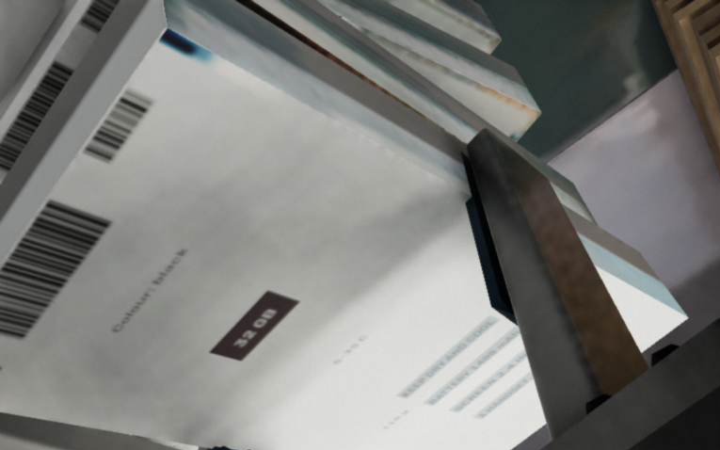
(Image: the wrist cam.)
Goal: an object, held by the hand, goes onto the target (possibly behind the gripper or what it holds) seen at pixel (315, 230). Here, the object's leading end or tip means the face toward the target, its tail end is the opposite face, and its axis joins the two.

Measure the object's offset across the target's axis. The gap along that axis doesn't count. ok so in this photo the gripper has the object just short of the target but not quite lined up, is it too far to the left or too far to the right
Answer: too far to the right
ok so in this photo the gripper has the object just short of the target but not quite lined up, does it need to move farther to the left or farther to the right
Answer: farther to the left
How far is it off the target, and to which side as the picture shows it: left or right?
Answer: 4 mm to the right
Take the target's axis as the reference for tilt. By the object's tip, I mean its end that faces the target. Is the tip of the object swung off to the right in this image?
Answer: No.
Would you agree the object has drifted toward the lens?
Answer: Yes
